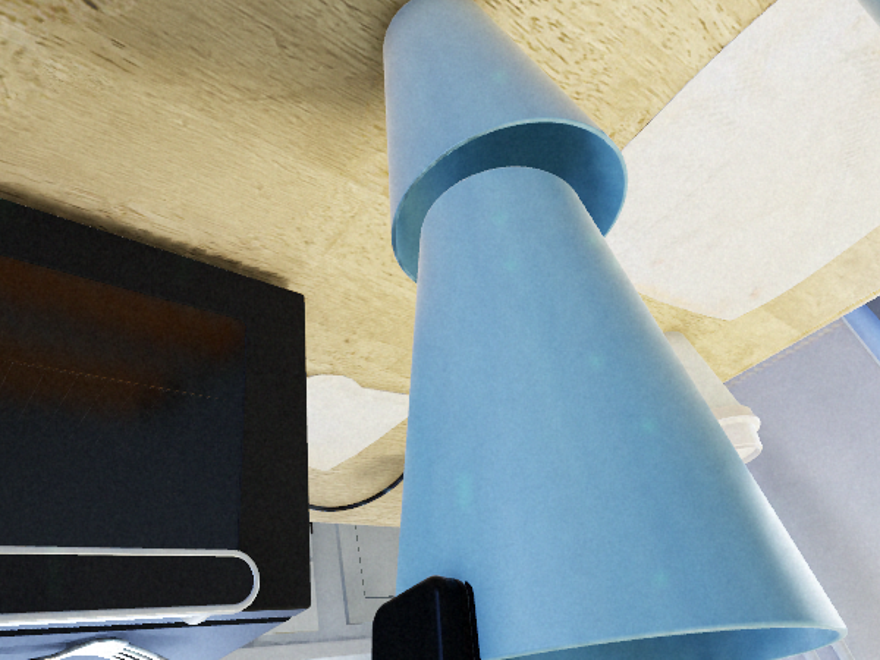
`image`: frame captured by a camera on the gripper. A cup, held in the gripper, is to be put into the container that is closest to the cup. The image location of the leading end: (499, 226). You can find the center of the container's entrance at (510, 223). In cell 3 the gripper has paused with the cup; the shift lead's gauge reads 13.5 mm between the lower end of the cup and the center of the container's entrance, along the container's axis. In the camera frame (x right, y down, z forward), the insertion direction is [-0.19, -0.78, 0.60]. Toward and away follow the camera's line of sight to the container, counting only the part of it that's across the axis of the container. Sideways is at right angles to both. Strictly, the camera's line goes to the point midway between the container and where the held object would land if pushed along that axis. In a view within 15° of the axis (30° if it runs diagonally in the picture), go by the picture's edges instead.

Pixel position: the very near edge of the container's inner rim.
(476, 137)

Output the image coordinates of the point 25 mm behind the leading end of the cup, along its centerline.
(513, 284)

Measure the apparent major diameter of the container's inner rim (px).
241

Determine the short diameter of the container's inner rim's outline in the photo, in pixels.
157

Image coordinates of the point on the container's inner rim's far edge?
(535, 285)

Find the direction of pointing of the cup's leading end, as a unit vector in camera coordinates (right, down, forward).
[-0.09, -0.79, 0.61]

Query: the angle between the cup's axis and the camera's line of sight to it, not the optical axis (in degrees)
46

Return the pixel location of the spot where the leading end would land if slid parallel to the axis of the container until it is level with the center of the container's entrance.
(488, 199)

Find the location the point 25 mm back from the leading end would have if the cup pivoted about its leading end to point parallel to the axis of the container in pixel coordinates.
(522, 283)

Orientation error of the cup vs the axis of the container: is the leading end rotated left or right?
right

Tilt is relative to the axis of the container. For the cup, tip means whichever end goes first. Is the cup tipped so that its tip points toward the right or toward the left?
Its tip points toward the right.

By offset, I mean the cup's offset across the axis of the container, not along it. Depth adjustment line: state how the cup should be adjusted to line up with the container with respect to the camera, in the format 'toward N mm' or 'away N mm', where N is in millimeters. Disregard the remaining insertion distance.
away 16 mm

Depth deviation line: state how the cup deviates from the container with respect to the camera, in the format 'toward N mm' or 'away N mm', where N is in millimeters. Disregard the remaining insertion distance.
toward 16 mm

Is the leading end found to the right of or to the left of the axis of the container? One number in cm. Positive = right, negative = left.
-0.4

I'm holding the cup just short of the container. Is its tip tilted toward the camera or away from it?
Away from the camera.

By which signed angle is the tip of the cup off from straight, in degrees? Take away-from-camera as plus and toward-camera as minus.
+2°
